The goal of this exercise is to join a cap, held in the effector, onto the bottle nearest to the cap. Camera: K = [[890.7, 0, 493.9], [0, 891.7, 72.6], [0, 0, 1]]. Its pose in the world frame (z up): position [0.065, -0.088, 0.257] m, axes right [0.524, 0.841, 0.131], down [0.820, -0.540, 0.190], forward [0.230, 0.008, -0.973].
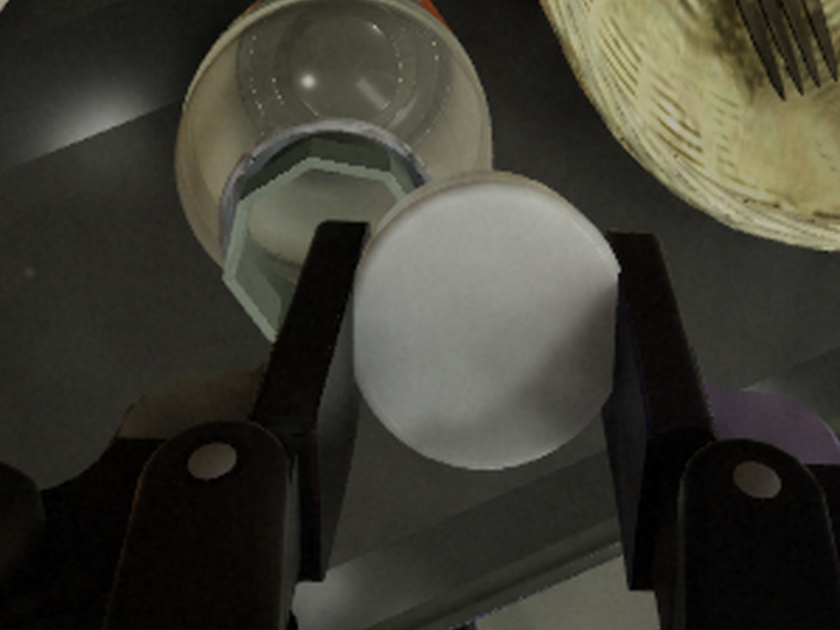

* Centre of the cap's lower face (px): (483, 299)
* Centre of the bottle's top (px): (328, 258)
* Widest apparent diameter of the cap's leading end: 262 px
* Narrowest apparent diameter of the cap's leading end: 254 px
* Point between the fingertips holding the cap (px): (486, 285)
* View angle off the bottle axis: 23°
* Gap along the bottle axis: 6.9 mm
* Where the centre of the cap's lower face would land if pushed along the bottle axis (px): (477, 277)

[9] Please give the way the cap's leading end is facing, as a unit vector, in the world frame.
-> [0.22, -0.07, -0.97]

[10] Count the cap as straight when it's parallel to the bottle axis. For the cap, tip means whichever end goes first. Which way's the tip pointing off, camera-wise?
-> Away from the camera.

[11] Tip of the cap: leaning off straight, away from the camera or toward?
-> Away

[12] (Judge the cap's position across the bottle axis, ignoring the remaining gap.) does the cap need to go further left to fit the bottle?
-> yes

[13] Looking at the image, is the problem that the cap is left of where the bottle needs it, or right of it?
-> It's right of it.

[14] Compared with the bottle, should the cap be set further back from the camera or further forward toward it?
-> Further forward

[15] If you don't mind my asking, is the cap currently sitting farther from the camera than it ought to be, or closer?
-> farther

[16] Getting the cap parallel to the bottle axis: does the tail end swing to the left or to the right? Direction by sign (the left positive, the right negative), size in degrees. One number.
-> -2

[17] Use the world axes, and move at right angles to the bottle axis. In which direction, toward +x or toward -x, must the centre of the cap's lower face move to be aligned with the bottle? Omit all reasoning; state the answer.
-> -x

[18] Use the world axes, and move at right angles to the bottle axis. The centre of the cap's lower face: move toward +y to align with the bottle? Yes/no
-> No

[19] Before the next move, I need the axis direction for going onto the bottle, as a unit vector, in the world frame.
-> [0.00, 0.00, -1.00]
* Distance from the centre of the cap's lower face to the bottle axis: 20.7 mm
